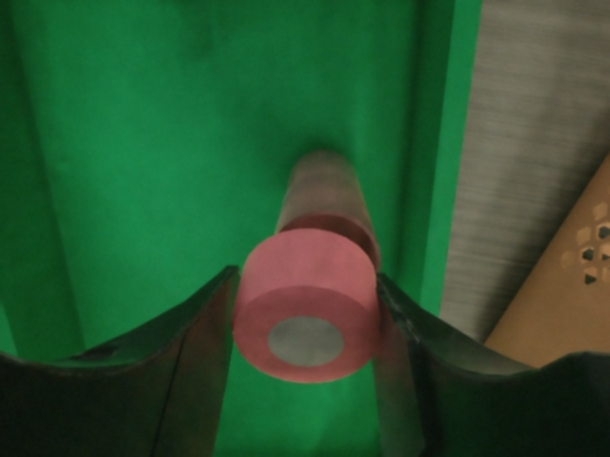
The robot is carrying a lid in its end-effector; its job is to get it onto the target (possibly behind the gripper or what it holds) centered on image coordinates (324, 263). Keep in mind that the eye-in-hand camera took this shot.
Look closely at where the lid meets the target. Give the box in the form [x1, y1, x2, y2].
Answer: [130, 90, 410, 370]
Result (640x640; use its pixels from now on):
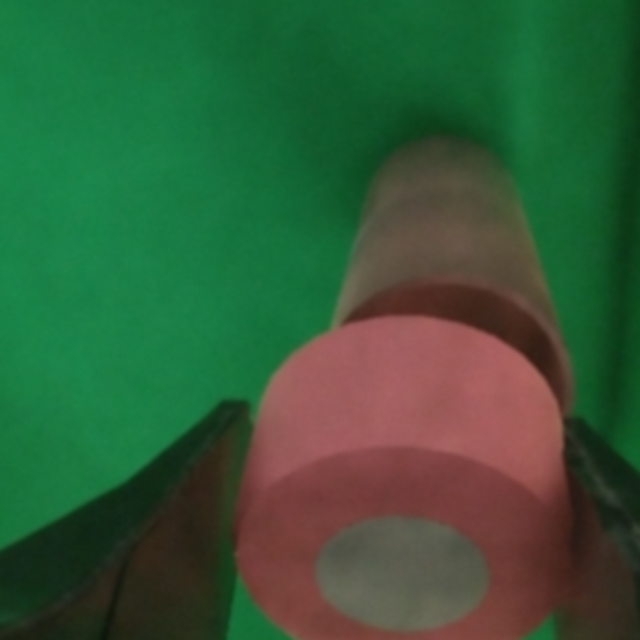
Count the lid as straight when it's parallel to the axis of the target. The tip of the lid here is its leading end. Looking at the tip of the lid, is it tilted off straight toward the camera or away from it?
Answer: Toward
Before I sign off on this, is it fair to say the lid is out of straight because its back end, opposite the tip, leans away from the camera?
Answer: Yes
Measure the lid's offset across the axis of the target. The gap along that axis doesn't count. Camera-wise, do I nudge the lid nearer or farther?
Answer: farther
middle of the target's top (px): [445, 395]
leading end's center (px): [409, 439]
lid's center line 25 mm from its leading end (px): [401, 576]
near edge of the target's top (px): [448, 273]
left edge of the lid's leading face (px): [257, 435]
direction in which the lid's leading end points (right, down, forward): [0.04, -0.58, 0.81]
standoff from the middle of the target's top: 16.0 mm
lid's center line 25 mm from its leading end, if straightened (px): [403, 538]
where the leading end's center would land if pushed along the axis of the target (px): [411, 391]
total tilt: 14°
